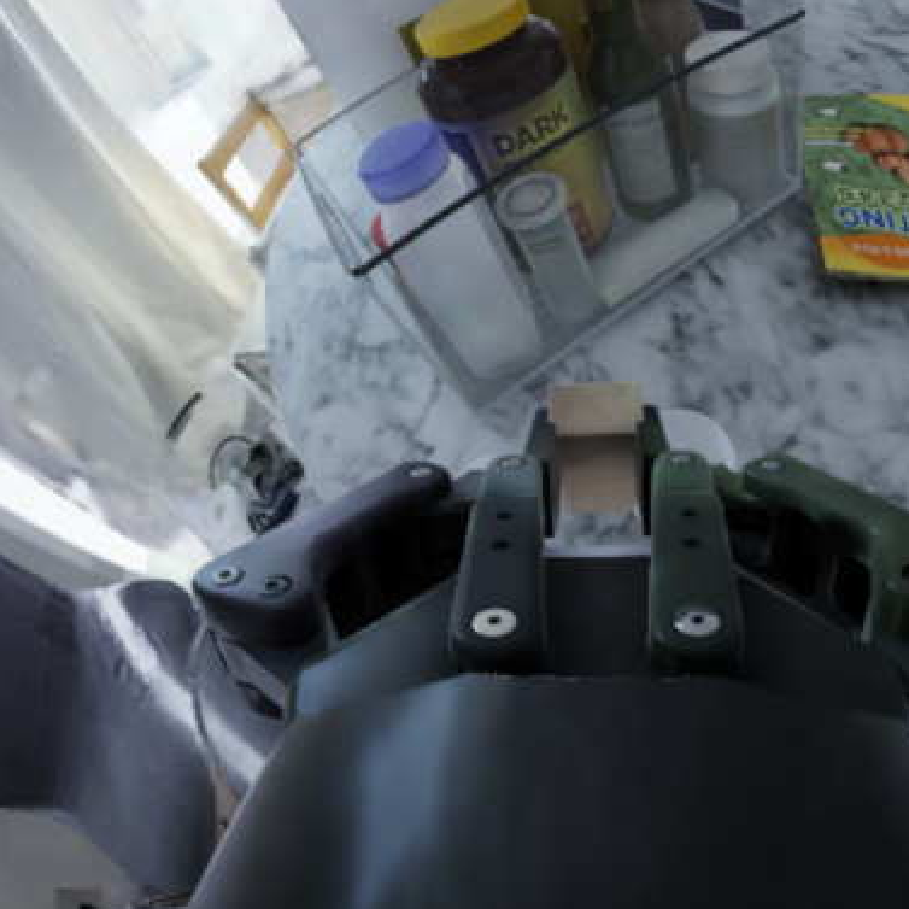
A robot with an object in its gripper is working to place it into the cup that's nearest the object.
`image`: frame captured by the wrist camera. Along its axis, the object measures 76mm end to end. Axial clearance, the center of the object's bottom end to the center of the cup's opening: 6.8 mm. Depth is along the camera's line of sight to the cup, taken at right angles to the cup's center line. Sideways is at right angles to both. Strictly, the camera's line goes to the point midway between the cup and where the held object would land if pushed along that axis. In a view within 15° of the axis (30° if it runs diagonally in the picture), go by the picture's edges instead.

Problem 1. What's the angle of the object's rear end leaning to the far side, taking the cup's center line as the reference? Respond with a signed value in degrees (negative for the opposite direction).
-8
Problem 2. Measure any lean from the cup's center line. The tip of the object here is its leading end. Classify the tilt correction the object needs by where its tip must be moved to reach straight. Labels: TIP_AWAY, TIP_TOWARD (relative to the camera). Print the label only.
TIP_TOWARD
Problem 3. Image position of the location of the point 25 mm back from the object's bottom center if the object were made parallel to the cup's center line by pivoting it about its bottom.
(584, 469)
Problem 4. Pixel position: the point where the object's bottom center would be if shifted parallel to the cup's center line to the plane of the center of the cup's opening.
(605, 499)
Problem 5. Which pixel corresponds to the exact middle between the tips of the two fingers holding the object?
(598, 440)
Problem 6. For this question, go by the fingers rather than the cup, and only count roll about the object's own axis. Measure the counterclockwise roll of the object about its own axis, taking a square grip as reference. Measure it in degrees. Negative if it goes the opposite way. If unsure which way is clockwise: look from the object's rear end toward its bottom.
2
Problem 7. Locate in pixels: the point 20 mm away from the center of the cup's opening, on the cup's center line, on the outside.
(667, 441)
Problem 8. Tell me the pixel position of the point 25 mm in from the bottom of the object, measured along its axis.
(599, 472)
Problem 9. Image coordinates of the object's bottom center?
(601, 493)
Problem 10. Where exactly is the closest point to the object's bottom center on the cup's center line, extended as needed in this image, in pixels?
(671, 455)
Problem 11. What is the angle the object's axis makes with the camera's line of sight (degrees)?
17°
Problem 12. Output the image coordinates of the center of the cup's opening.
(673, 462)
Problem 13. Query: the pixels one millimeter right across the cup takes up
2.6
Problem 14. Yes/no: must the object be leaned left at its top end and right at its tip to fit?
yes
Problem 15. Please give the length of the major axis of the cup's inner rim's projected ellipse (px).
115 px
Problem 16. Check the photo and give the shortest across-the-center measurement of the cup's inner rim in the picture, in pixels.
104 px
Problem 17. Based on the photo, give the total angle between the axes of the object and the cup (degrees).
12°
